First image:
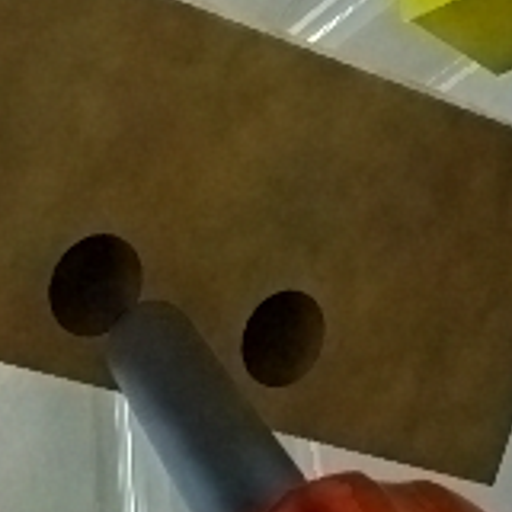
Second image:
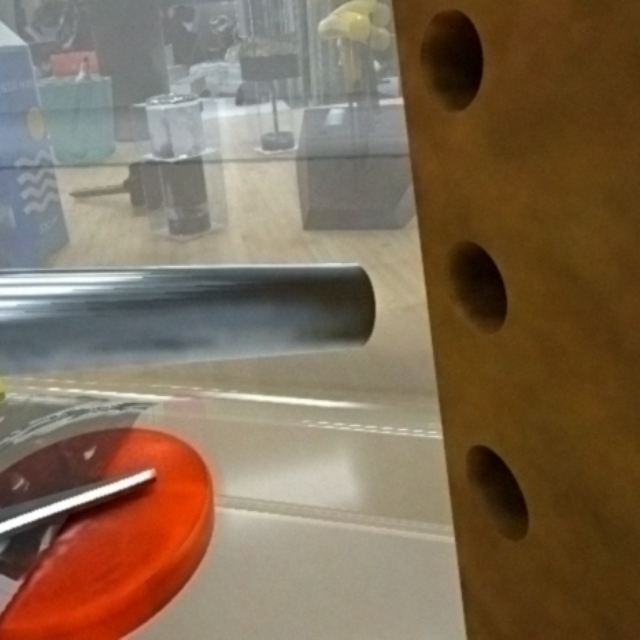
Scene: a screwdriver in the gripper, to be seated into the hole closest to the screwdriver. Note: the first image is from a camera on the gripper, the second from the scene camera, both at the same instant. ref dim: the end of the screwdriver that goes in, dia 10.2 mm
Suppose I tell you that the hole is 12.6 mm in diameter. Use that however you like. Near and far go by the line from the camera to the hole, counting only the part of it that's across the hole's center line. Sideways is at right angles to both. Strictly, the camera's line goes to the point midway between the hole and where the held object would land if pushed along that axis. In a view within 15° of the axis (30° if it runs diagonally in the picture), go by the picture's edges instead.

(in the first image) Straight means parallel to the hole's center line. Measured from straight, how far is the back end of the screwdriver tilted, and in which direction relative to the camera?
9.4°, toward the camera

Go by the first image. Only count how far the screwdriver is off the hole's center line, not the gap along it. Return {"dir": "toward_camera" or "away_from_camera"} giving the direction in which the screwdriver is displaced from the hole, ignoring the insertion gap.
{"dir": "toward_camera"}
